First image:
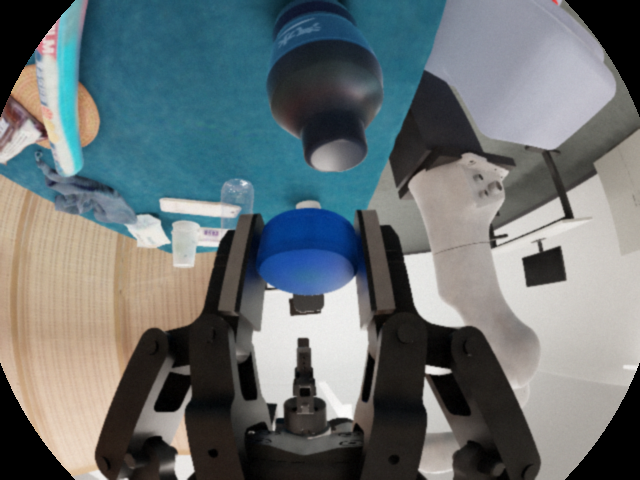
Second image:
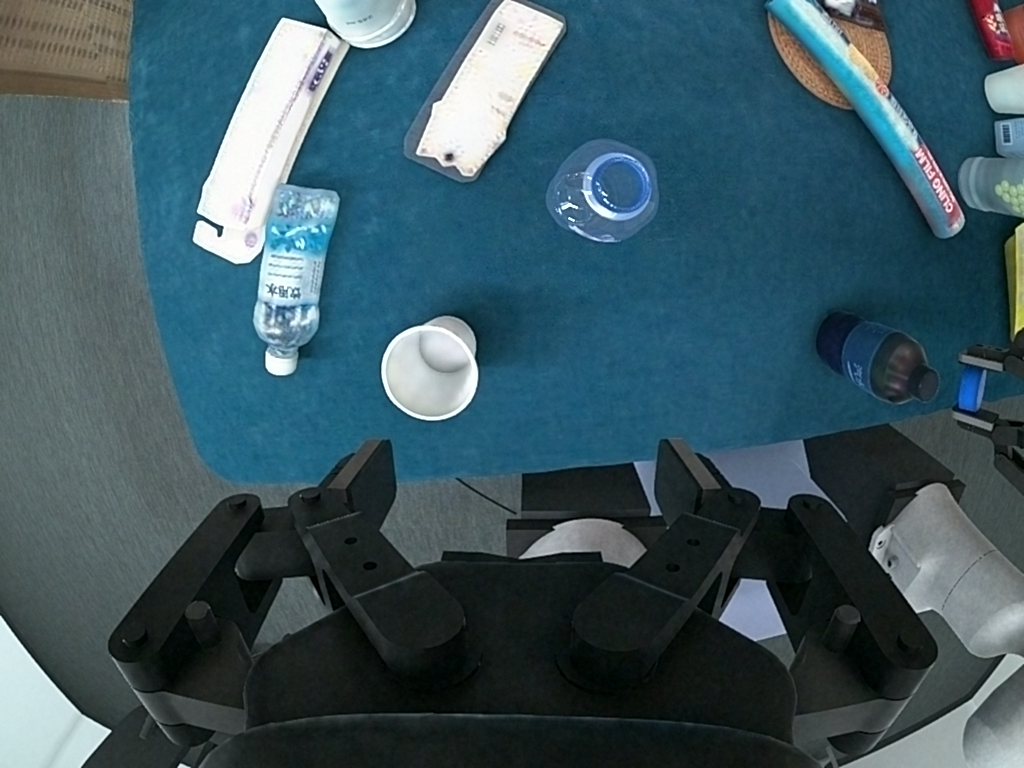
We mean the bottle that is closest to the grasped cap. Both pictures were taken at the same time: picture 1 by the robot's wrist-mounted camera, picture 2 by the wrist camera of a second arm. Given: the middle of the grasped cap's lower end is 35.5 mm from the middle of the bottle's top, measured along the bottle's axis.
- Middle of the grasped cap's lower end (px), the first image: (308, 240)
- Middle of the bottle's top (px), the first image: (336, 157)
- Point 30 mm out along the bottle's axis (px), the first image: (346, 223)
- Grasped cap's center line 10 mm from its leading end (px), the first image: (308, 263)
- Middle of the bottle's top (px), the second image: (930, 386)
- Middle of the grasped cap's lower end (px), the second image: (964, 384)
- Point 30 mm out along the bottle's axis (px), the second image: (954, 401)
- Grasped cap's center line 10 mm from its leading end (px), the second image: (976, 387)
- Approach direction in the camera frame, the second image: [0.03, -0.35, 0.94]
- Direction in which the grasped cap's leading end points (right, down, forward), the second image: [-0.38, -0.21, 0.90]
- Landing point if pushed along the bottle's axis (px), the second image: (934, 368)
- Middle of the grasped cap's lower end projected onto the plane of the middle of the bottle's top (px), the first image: (302, 158)

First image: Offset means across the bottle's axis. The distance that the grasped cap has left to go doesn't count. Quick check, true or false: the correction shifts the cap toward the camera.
False

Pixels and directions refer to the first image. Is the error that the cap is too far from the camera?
No

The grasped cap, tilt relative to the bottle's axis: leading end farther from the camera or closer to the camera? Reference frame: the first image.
Farther

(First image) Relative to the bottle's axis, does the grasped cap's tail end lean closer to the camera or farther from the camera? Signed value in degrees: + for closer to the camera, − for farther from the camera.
25

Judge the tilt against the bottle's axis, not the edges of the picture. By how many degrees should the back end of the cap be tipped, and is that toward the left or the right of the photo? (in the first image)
2°, toward the right.

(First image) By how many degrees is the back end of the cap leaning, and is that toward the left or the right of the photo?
2°, toward the left.

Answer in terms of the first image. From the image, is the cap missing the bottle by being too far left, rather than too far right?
Yes

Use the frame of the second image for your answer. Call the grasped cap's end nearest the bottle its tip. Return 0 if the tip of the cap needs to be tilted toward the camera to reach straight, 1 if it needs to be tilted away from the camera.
1

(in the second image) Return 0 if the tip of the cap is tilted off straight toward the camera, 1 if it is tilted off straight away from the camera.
0

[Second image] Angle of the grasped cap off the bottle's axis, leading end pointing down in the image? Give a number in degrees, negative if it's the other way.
12
